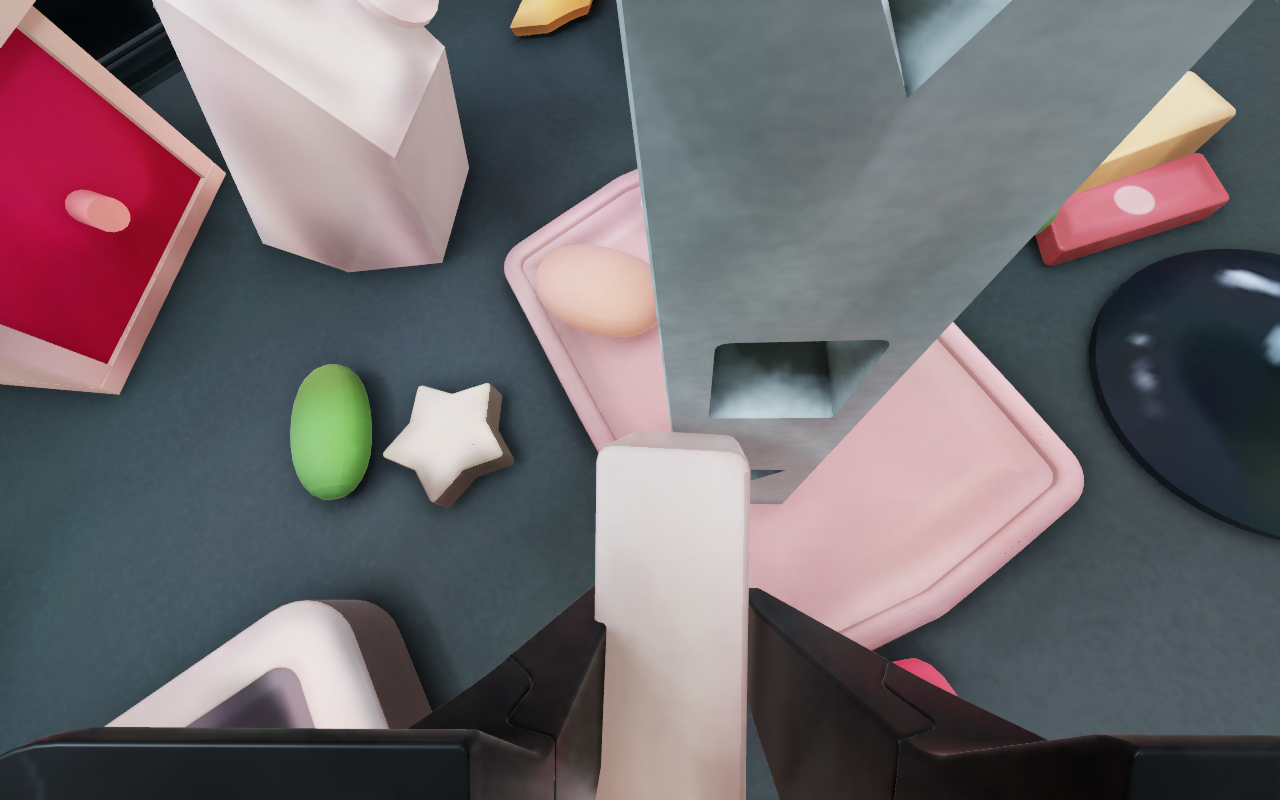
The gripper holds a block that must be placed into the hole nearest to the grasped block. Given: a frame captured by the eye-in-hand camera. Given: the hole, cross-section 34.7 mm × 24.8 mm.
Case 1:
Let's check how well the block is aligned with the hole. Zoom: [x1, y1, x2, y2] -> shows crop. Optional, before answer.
[340, 90, 1050, 800]
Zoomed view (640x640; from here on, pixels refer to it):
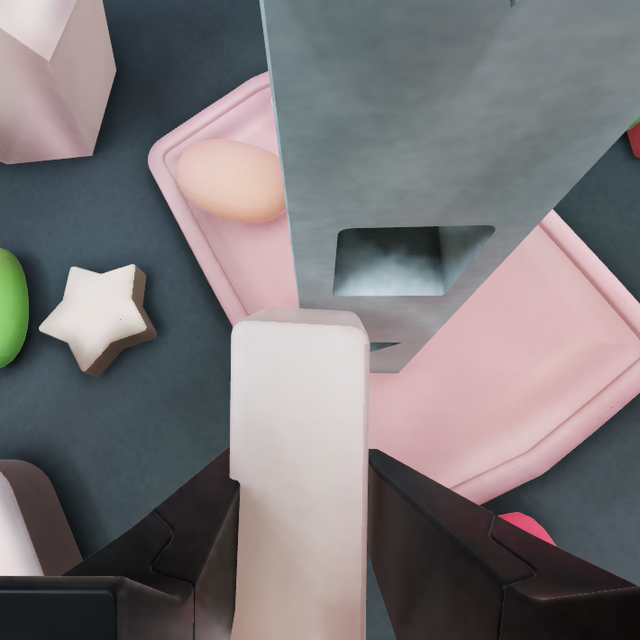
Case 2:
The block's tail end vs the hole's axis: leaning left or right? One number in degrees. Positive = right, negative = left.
-3
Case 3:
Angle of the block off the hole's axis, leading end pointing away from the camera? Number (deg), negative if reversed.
-22
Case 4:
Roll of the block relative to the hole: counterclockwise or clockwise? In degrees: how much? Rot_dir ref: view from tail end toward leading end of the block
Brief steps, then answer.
Across its leading end, its midline runs from (249, 311) to (362, 315)
Matched to the hole, that would run from (248, 311) to (362, 314)
So it's rolled about 2° counterclockwise
Final answer: 2 degrees counterclockwise
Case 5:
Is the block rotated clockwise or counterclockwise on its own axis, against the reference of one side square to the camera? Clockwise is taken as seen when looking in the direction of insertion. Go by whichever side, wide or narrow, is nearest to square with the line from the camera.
counterclockwise
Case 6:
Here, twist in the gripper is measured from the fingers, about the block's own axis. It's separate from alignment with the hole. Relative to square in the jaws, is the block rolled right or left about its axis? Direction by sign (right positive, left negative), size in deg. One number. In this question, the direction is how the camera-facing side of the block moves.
-10
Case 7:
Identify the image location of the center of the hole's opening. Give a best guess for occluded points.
(400, 267)
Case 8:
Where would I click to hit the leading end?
(304, 313)
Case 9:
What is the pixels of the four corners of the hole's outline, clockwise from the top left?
(338, 227), (499, 225), (444, 296), (332, 296)
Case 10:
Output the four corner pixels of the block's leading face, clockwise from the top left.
(230, 319), (261, 305), (358, 308), (366, 324)
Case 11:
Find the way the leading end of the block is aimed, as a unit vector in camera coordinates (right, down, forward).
[0.02, -1.00, -0.02]
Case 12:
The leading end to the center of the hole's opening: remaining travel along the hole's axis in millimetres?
7.8 mm
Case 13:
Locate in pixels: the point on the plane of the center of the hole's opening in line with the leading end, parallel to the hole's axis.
(305, 276)
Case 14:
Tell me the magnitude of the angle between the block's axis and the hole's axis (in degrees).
22
